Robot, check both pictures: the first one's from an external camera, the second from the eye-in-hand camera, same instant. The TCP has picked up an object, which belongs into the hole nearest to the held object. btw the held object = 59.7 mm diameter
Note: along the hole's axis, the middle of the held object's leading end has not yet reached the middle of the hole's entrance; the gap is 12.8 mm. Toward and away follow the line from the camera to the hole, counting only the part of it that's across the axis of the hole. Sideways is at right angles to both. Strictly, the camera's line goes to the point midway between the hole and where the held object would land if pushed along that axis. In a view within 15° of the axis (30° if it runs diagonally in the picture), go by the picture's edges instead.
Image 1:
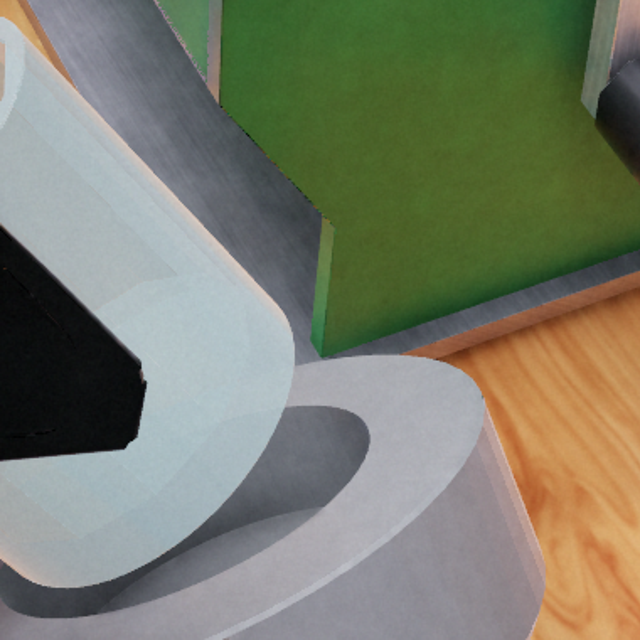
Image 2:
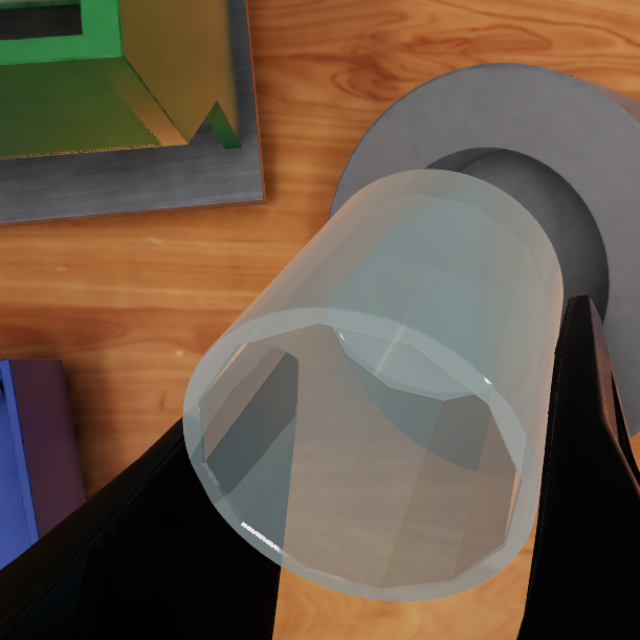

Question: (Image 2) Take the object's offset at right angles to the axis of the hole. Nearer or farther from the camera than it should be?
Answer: farther
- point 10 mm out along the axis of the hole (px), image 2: [462, 283]
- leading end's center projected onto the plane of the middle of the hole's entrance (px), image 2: [462, 283]
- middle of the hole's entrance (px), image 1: [185, 503]
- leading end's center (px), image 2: [436, 289]

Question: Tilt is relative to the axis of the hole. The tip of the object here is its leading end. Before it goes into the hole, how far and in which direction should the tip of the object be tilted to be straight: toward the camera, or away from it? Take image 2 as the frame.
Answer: 12.5° toward the camera

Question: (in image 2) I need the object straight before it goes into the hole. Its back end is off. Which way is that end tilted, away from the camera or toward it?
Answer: Toward the camera.
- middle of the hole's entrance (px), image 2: [481, 278]
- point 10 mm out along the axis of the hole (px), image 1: [161, 450]
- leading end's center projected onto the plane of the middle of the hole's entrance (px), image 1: [173, 495]
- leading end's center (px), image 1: [143, 429]

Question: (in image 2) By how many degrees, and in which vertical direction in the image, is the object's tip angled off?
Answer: 22.3° up
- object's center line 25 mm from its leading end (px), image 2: [411, 342]

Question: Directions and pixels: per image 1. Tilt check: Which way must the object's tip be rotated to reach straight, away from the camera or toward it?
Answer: The tip must be rotated 17.6° toward the camera.

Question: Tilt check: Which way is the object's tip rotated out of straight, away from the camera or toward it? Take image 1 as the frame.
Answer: The tip is rotated 17.6° away from the camera.
